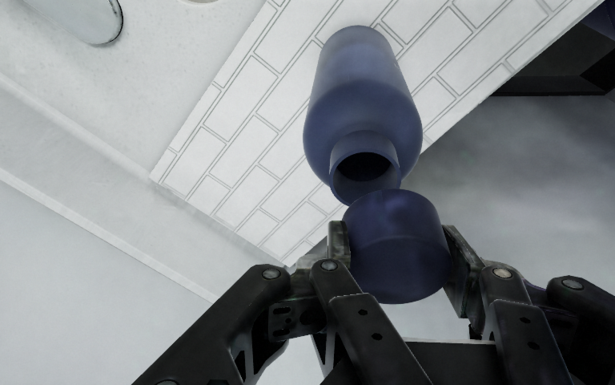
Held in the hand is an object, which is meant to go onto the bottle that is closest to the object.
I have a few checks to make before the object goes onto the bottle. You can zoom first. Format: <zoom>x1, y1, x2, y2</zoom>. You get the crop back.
<zoom>300, 110, 490, 300</zoom>
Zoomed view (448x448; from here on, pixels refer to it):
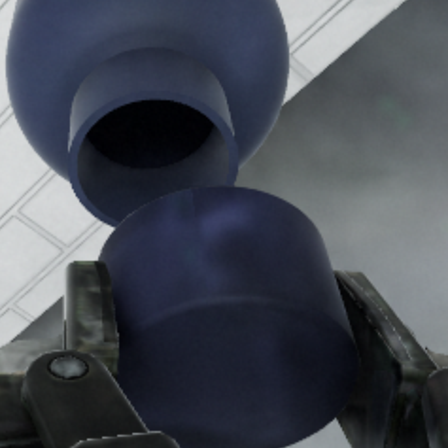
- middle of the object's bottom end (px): (208, 269)
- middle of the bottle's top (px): (152, 166)
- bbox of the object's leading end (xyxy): [96, 182, 325, 343]
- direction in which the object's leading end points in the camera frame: [0.04, -0.65, 0.76]
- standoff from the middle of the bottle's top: 31.2 mm
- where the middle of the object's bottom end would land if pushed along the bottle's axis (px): (195, 180)
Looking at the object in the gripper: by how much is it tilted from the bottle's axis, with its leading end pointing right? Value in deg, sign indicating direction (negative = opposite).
-0.9
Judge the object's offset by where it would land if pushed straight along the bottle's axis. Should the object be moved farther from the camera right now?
No
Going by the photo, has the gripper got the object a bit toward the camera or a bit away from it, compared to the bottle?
A bit away from the camera, 4.7 mm.
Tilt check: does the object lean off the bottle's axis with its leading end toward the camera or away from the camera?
toward
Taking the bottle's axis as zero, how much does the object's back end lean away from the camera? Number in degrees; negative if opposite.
+6.9
